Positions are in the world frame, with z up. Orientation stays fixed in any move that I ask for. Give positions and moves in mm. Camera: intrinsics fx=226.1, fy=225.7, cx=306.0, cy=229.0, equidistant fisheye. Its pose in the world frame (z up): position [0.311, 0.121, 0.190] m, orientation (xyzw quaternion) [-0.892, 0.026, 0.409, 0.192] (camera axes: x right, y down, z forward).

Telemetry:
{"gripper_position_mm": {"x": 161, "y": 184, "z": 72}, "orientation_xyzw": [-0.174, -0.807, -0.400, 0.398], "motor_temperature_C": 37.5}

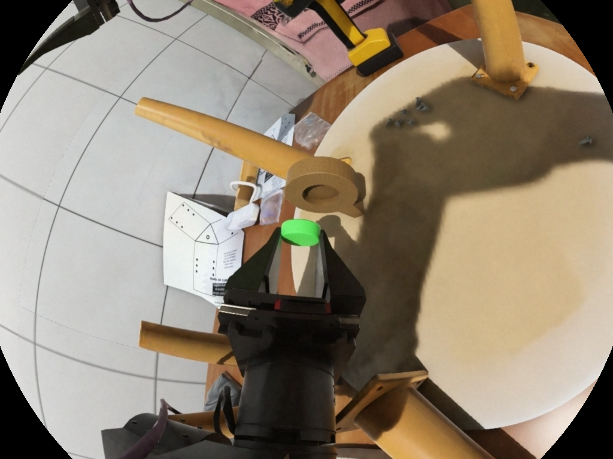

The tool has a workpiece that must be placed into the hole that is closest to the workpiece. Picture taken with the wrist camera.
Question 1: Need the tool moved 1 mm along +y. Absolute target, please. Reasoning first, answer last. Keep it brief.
Now at {"x": 161, "y": 184, "z": 72}
Move by {"x": 0, "y": 1, "z": 0}
x: 161 + 0 = 161
y: 184 + 1 = 185
z: 72 + 0 = 72
Answer: {"x": 161, "y": 185, "z": 72}
